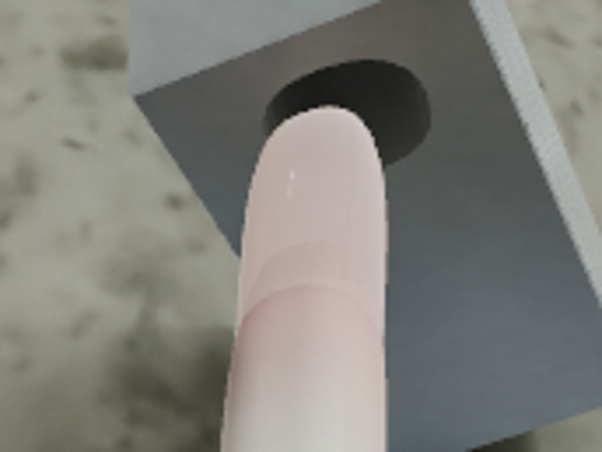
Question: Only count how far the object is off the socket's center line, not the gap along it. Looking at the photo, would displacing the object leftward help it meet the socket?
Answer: No

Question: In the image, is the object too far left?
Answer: Yes

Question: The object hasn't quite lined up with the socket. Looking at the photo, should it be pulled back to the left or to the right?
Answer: It should be pulled back to the right.

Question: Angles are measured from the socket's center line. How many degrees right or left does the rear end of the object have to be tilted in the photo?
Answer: 5.3° right.

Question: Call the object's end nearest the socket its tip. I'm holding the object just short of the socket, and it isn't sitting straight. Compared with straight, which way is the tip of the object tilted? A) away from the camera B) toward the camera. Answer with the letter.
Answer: A

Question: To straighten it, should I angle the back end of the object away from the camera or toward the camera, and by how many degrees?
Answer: Away from the camera, 4.7 degrees

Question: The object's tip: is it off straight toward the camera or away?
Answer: Away, by 4.7°.
